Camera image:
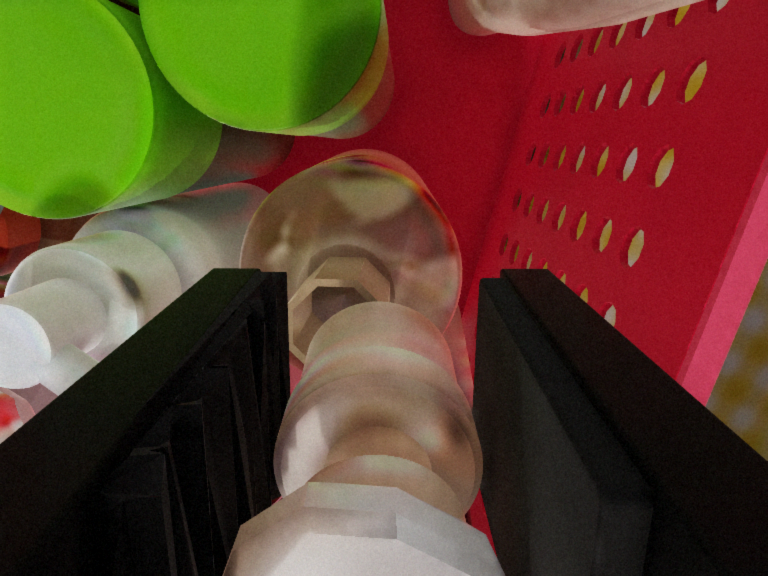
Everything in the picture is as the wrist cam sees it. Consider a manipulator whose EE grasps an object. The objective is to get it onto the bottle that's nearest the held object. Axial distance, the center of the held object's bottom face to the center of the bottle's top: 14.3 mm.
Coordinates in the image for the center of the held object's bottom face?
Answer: (379, 371)
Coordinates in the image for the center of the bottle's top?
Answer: (335, 329)
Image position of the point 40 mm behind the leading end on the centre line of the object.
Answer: (365, 565)
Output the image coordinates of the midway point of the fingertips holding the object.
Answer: (380, 367)
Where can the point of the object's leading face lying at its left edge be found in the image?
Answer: (306, 354)
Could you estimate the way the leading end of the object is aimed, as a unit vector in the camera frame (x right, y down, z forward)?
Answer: [0.02, -0.31, 0.95]
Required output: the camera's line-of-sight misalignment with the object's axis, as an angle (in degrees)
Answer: 27°
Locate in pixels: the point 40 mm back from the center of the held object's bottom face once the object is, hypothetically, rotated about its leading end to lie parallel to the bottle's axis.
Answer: (358, 539)
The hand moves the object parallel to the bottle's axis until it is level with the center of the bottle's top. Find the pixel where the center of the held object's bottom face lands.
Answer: (382, 341)
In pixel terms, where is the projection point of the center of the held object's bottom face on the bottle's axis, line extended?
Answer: (324, 357)
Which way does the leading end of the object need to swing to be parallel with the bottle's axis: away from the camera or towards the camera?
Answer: away
